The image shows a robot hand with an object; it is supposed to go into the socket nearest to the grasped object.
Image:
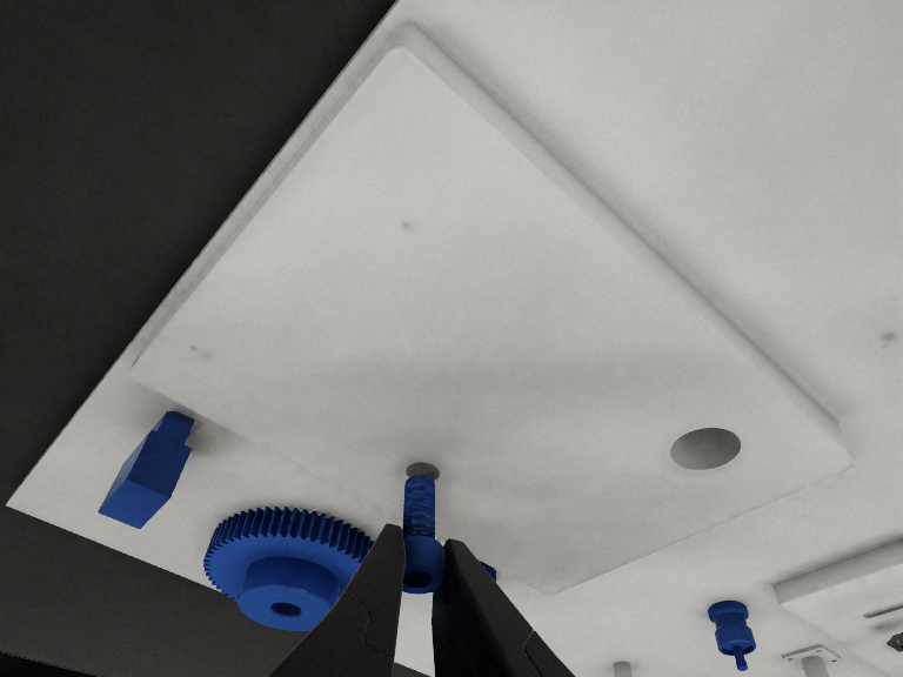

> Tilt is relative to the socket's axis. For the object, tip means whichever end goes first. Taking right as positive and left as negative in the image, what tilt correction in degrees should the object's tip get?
4°
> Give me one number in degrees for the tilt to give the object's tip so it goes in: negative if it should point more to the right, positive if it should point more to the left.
-4°
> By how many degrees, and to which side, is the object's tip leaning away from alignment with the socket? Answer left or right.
4 degrees, left
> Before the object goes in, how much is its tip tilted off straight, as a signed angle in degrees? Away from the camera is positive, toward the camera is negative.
+5°
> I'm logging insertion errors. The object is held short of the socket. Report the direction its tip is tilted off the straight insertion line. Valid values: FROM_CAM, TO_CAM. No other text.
FROM_CAM
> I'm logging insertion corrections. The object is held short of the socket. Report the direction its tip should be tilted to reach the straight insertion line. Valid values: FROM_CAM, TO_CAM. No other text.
TO_CAM
